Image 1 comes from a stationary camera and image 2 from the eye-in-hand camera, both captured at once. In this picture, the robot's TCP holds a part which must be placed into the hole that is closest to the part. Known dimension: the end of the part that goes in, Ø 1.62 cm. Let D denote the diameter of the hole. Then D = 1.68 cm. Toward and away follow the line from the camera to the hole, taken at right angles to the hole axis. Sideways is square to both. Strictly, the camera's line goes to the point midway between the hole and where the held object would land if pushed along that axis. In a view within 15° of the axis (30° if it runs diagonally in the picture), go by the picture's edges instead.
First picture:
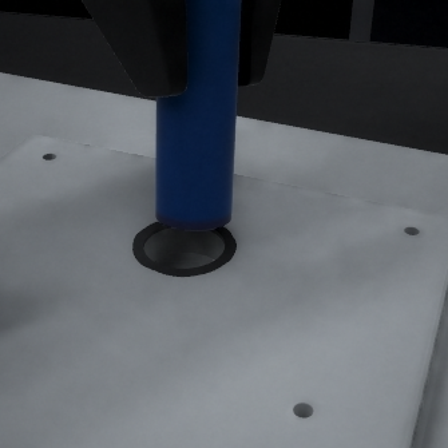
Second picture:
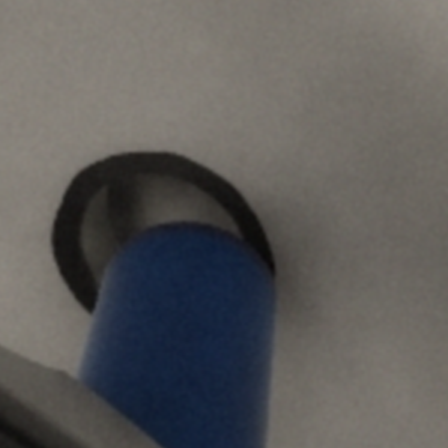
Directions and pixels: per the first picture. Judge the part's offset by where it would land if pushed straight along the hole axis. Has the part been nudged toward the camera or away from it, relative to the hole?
Away from it
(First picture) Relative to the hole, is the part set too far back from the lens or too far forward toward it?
Too far back from the lens, 3.7 mm.
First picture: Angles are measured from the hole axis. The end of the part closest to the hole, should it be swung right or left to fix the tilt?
It should be swung right.
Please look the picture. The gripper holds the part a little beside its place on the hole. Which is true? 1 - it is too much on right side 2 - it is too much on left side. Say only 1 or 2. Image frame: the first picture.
1
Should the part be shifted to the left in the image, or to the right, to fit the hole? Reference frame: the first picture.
It should be shifted to the left.
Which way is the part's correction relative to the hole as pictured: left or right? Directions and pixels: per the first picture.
Left
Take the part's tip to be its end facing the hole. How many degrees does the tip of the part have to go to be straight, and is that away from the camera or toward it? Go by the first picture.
12°, away from the camera
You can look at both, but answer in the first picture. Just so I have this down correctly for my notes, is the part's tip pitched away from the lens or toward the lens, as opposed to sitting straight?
Toward
